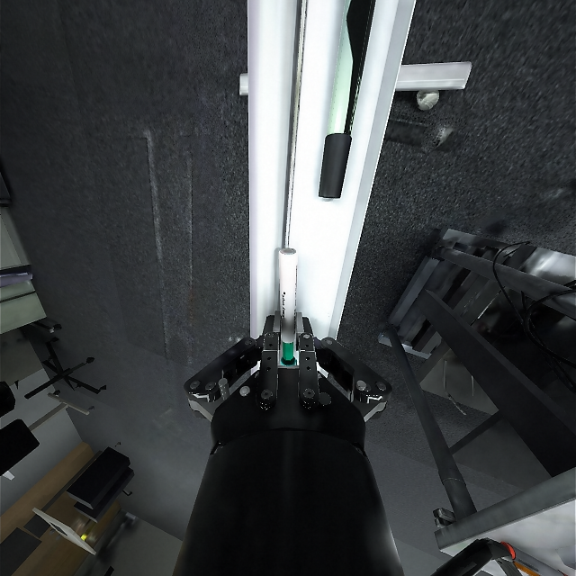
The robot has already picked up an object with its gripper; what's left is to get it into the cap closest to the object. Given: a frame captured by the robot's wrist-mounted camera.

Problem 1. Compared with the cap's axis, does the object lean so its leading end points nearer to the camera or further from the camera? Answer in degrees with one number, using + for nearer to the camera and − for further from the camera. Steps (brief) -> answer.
If it were straight, the object would be seen about 46° from end-on
It's seen about 37° from end-on
Its tail end leans 46 - 37 = 9° nearer to the camera, so its leading end points further from the camera
=> -9
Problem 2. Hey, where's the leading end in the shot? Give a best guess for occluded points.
[288, 355]
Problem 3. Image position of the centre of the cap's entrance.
[288, 360]
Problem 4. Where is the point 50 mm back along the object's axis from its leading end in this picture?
[288, 326]
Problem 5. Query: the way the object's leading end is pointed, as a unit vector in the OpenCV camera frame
[0.00, 0.84, 0.54]
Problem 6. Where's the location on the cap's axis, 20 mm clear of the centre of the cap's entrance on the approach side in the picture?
[288, 347]
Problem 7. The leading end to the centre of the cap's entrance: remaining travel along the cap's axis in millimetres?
3.0 mm
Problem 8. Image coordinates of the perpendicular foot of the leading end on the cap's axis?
[288, 358]
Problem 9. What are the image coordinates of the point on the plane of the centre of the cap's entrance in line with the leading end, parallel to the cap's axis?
[288, 357]
